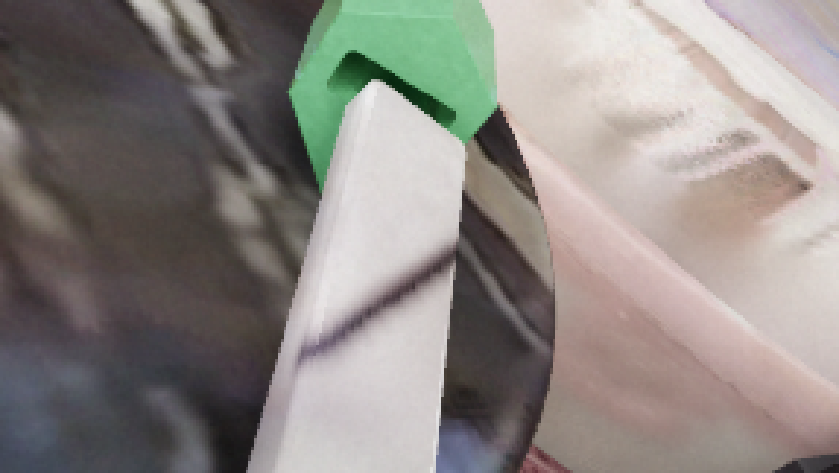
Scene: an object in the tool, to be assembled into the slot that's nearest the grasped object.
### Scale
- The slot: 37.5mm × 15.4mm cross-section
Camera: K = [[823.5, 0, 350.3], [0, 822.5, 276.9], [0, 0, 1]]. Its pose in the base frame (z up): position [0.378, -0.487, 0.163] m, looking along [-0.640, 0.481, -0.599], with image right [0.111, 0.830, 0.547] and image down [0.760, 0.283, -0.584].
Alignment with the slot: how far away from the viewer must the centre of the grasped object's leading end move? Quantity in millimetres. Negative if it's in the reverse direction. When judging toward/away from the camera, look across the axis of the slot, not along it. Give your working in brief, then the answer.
Leading end at (407,123), slot at (391,100)
Gap along the axis ≈ 4.5 mm
Pushed straight in, it lands at (408,115)
Its miss has a component of 12.1 px away from the viewer
Scale that way ≈ 3.02 px/mm
Offset = 12.1 / 3.02 = 4.0 mm
Answer: -4.0
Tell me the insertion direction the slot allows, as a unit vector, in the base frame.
[-0.96, 0.27, 0.00]
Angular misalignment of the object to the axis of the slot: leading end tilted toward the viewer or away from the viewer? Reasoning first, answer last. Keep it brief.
If it were straight, the object would be seen about 31° from end-on
It's seen about 37° from end-on
Its rear end leans 37 - 31 = 6° away from the viewer, so its leading end points toward the viewer
Answer: toward
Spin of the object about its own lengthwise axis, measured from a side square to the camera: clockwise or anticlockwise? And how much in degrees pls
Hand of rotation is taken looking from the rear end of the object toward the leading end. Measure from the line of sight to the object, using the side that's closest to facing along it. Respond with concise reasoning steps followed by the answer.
Across its leading end, its midline runs from (361,88) to (451,156)
Square to the camera, that would run from (349,112) to (466,133)
So it's rolled about 32° clockwise
Answer: 32° clockwise
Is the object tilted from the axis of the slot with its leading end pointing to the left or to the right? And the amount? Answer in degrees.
2° right
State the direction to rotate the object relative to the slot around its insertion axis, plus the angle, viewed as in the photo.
counterclockwise, 8°
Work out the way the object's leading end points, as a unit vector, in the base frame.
[-0.96, 0.24, 0.11]
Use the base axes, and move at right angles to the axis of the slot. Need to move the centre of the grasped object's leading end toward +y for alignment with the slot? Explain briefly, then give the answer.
Move to the right ≈ -5.5 mm, along [0.23, 0.84, 0.48]
Move away from the viewer ≈ -4.0 mm, along [0.13, 0.47, -0.88]
y: -5.5 × 0.84 + -4.0 × 0.47 = -6.5 mm
Answer: no
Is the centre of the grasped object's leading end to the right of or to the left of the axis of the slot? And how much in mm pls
5.5 mm right
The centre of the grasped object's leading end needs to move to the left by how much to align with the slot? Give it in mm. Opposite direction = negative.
5.5
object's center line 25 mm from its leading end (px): (397,178)
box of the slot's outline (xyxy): [327, 49, 455, 146]
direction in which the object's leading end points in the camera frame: [0.16, -0.73, 0.67]
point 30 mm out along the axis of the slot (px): (383,157)
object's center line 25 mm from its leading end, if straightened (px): (402,171)
